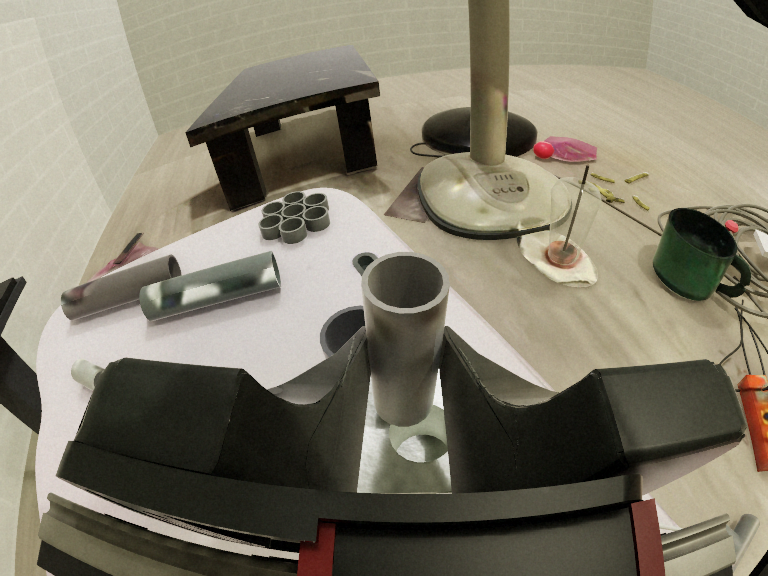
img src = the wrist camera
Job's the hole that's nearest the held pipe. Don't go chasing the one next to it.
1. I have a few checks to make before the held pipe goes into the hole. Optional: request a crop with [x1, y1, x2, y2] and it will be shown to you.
[240, 230, 530, 520]
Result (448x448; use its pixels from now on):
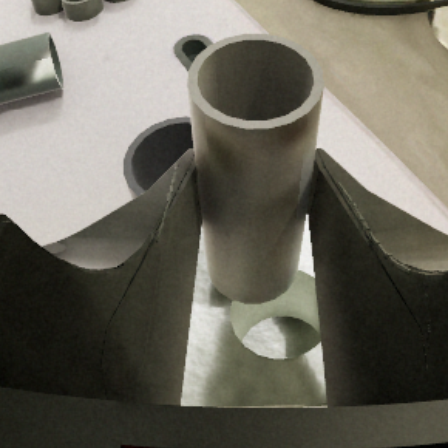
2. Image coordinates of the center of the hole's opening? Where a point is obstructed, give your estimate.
(281, 311)
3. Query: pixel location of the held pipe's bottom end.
(252, 263)
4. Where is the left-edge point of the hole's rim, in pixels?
(229, 315)
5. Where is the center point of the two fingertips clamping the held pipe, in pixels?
(254, 143)
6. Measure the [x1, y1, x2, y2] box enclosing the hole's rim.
[230, 267, 332, 358]
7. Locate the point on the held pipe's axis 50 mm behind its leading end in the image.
(254, 158)
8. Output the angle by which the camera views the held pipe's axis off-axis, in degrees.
28°
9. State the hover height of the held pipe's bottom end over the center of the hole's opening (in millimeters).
4.3 mm
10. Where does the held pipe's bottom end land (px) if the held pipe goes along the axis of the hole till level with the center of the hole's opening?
(253, 269)
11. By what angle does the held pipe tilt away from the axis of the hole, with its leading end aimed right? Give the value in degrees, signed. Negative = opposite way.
-3
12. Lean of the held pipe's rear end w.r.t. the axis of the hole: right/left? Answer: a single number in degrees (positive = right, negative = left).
3
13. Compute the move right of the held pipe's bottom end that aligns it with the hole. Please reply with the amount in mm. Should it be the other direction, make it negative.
7.3
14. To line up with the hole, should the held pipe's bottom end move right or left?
right
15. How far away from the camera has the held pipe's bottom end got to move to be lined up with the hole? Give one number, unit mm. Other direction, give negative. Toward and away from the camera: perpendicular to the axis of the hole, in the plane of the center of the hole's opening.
-14.6
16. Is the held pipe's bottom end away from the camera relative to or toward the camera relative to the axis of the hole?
away
